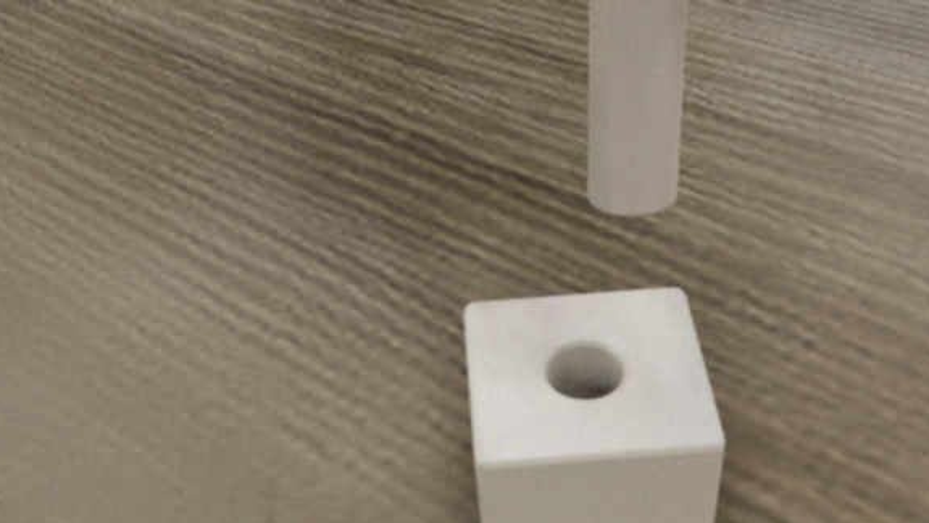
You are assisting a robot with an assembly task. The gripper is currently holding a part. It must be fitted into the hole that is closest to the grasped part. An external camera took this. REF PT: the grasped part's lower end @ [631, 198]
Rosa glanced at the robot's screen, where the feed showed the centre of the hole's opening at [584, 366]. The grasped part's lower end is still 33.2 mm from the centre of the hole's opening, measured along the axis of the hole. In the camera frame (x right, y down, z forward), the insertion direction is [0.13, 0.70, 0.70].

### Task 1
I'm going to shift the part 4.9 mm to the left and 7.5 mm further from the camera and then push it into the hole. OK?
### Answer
No. Swing the part's top 11.2° nearer to the camera, pivoting on its lower end. Then make that move, and guide it straight in.
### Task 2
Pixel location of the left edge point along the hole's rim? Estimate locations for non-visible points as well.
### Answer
[543, 365]
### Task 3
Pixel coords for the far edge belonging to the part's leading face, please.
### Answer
[631, 179]
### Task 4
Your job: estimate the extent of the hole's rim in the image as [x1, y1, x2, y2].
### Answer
[544, 338, 625, 396]
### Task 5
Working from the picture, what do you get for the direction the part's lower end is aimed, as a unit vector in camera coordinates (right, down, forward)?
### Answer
[0.10, 0.83, 0.55]
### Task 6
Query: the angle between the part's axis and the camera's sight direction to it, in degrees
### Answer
63.1°
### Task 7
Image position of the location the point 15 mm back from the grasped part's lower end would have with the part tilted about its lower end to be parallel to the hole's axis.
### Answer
[637, 70]
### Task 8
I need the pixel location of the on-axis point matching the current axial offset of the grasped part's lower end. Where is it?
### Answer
[585, 155]
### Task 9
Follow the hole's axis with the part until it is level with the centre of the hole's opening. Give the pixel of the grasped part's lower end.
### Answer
[622, 412]
